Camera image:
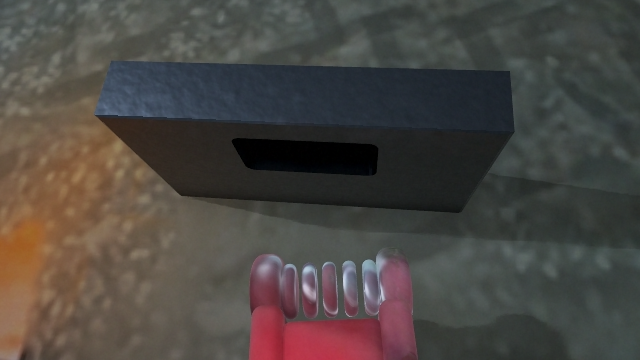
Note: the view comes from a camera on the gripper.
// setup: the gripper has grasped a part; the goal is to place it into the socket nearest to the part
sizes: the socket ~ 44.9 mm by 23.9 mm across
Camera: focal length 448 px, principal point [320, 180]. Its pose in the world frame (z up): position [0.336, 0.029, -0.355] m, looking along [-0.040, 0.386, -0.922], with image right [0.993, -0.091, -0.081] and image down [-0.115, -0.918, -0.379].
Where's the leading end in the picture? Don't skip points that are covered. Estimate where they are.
[329, 254]
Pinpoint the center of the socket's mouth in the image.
[306, 158]
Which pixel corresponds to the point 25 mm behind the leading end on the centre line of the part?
[333, 343]
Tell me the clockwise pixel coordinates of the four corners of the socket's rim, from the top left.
[228, 137], [378, 144], [376, 176], [247, 169]
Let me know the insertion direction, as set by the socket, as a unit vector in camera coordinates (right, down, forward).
[0.09, -0.92, 0.37]
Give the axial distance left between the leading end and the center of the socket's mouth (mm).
31.0 mm
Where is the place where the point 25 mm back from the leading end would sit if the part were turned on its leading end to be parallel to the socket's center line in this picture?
[321, 346]
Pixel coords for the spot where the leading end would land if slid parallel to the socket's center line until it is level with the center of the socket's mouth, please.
[338, 156]
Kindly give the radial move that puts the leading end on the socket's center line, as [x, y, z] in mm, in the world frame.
[-9.9, 1.8, -2.1]
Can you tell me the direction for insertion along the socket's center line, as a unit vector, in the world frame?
[0.18, 0.98, 0.00]
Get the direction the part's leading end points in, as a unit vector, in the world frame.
[0.05, 0.98, -0.20]
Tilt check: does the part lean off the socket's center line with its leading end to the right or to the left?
Left
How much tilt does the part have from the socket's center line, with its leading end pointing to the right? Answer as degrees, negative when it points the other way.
-6
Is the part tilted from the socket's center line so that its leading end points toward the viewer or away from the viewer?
Away
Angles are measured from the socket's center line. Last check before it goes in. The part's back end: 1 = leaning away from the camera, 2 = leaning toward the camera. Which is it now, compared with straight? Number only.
2
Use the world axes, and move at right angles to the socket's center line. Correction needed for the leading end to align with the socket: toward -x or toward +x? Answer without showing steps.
-x
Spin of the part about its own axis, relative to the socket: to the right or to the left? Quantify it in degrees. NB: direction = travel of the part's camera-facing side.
0°
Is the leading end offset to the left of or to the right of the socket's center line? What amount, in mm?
Right, 9.7 mm
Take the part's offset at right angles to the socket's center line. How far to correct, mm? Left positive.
9.7 mm
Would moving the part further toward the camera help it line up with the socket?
No
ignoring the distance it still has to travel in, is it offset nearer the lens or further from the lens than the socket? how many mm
nearer the lens, 3.3 mm
